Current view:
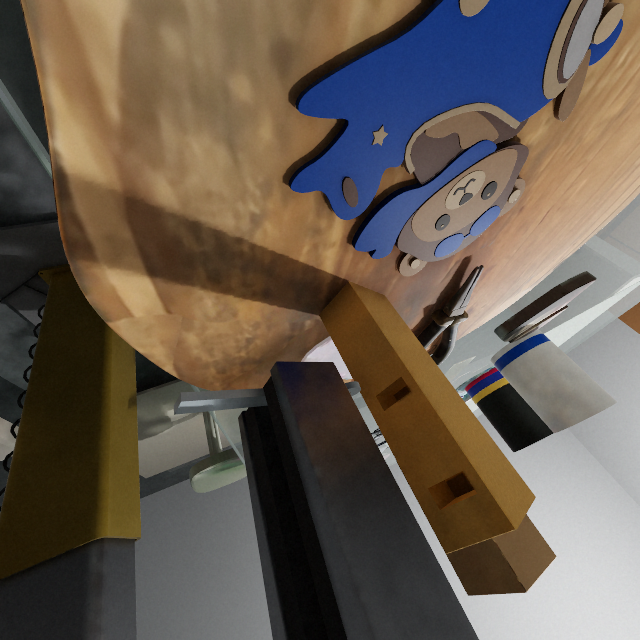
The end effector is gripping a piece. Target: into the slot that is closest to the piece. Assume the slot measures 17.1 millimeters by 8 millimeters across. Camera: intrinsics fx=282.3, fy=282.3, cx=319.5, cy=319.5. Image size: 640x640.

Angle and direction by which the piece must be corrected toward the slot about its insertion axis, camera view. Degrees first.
6° counterclockwise

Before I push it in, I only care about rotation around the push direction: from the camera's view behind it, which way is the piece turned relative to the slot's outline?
Clockwise

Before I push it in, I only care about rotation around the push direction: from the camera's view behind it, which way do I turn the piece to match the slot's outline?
Counterclockwise

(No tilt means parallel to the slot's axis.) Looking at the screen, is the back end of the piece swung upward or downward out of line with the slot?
downward

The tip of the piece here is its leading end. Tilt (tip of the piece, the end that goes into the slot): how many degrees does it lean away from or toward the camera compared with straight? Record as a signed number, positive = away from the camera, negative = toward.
-8°

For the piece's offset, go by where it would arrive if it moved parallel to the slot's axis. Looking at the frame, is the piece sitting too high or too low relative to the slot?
Too high

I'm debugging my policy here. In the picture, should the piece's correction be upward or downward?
Downward

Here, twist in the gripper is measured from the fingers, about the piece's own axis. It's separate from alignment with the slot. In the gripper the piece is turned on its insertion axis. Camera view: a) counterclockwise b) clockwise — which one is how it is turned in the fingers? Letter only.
b

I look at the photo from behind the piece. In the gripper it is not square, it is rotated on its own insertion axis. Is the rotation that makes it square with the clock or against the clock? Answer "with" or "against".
against

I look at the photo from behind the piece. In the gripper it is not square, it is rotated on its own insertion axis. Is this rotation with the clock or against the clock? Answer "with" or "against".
with
